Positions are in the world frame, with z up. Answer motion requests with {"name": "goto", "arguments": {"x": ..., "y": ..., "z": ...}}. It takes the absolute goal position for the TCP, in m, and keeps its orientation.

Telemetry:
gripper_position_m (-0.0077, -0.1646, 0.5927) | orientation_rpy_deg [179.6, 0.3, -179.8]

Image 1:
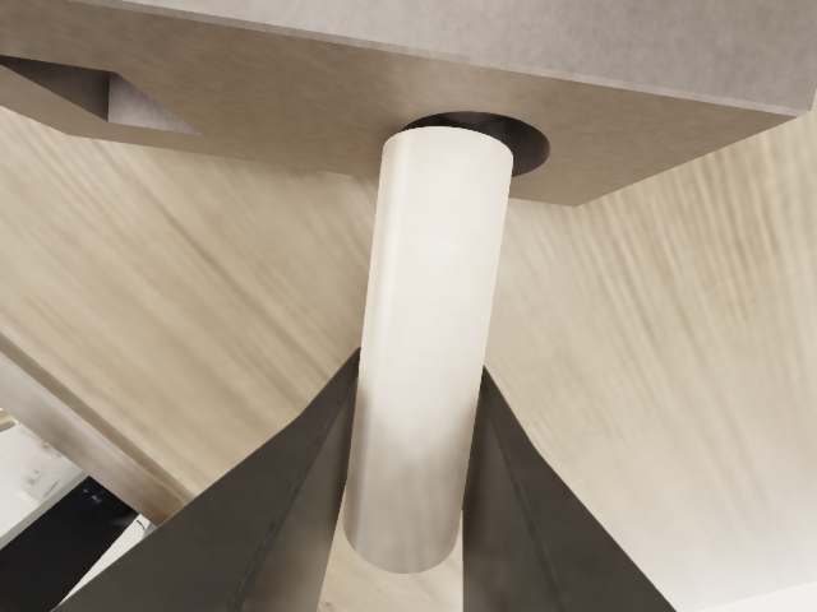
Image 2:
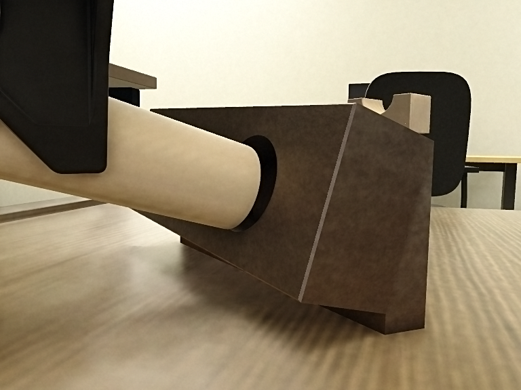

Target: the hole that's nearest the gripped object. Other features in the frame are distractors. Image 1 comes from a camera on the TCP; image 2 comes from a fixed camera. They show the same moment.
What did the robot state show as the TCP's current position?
(-0.0077, -0.1646, 0.5927)
